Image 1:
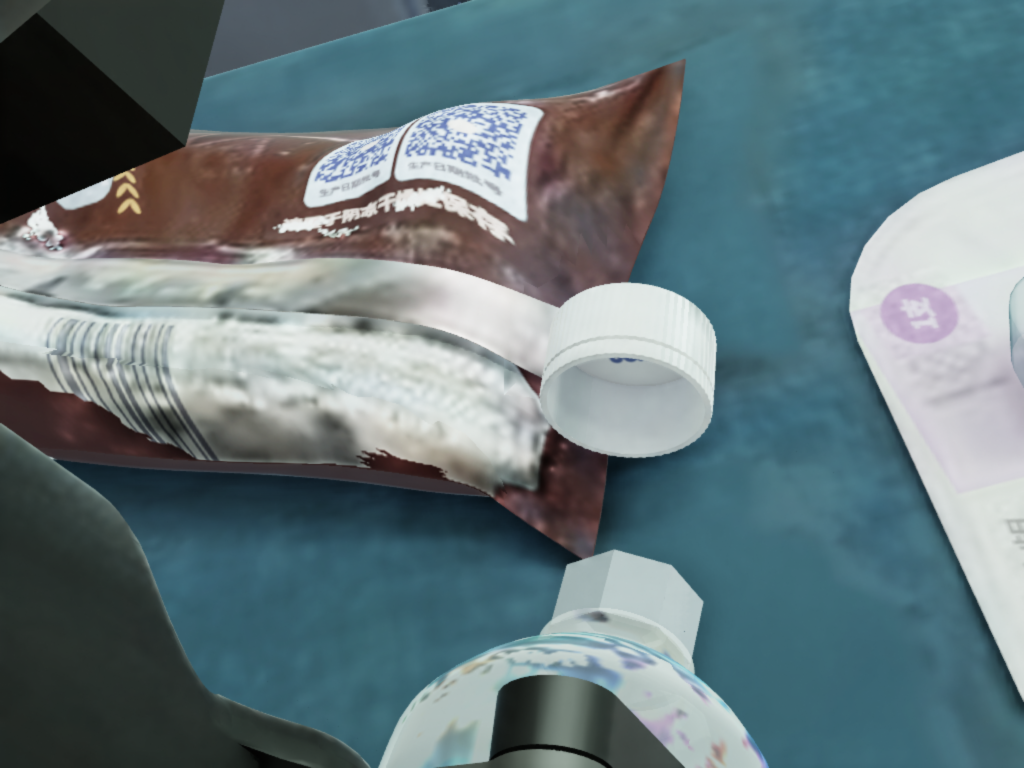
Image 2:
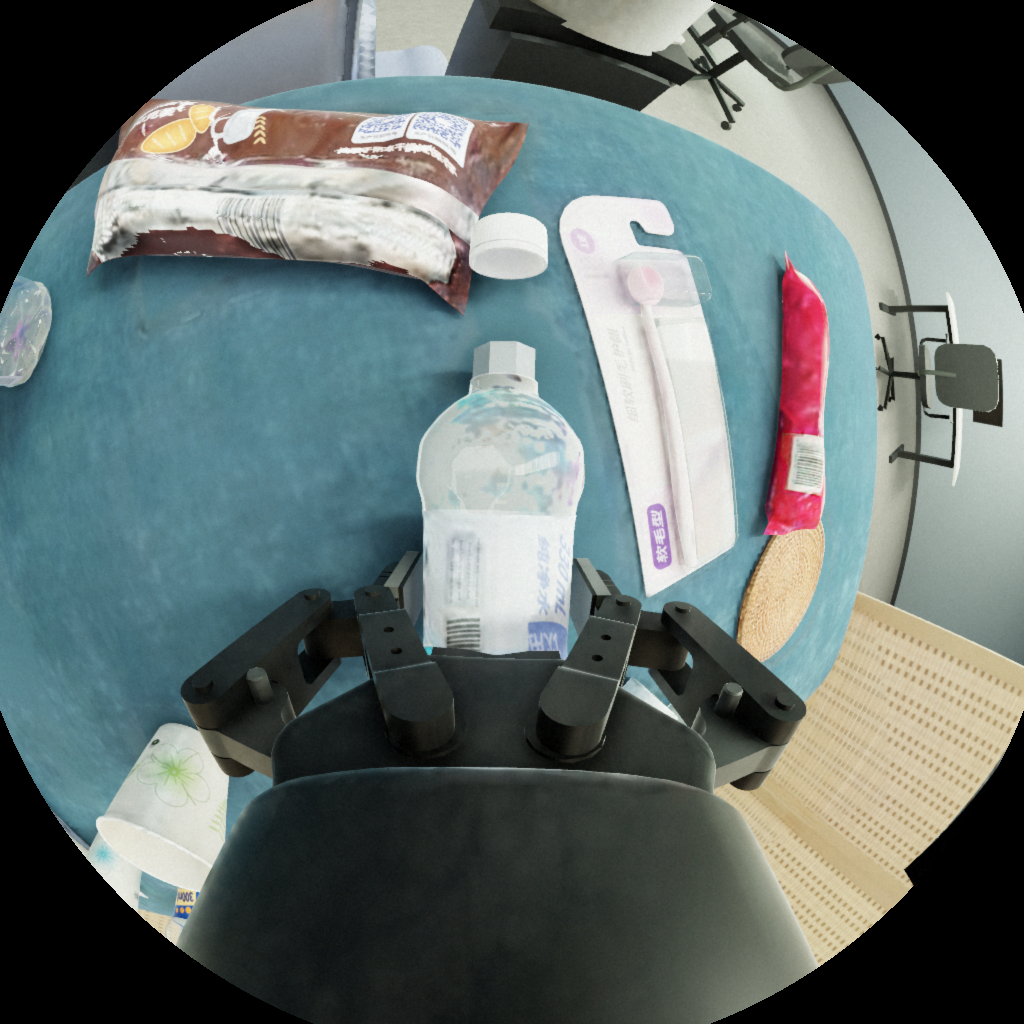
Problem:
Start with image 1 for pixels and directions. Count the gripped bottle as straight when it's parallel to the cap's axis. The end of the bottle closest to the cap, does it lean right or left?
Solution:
It leans right.
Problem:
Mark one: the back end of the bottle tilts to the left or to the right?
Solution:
left
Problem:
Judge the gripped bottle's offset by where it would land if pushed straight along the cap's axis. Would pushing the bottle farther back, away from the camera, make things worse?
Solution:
Yes
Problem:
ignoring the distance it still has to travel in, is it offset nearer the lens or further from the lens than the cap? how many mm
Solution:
further from the lens, 5.8 mm
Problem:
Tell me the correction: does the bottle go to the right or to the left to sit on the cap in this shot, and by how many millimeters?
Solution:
To the left, 4.2 millimeters
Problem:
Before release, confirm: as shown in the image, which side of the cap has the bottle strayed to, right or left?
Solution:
Right
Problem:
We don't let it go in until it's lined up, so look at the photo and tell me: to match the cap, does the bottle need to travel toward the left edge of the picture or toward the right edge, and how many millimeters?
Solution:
Toward the left edge, 4.2 mm
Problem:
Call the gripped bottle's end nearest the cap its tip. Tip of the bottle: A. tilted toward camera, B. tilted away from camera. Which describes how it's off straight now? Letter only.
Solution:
B
